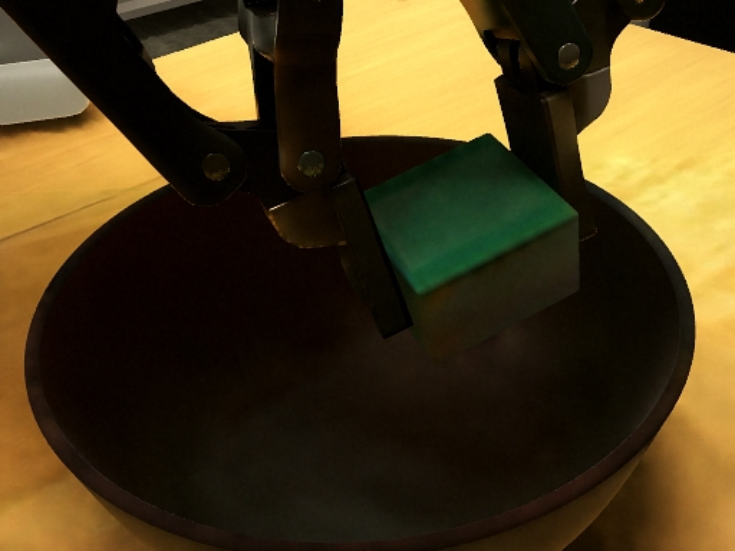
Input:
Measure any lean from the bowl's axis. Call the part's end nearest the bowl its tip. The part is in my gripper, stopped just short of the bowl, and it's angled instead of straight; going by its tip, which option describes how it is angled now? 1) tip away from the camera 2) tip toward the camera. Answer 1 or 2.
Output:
1
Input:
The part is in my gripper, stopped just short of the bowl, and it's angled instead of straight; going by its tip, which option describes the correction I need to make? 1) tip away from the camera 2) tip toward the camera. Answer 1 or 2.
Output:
2
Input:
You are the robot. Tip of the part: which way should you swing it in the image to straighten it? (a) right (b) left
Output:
b
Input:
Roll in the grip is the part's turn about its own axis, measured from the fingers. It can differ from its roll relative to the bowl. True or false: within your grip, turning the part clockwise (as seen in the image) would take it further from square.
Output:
False
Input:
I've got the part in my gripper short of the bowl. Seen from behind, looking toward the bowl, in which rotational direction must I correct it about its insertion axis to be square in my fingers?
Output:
Clockwise
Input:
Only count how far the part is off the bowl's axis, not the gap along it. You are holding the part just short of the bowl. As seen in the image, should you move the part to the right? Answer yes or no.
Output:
No
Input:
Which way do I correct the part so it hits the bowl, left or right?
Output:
left
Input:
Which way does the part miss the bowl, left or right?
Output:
right
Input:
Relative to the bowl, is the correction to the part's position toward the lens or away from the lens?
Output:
Away from the lens
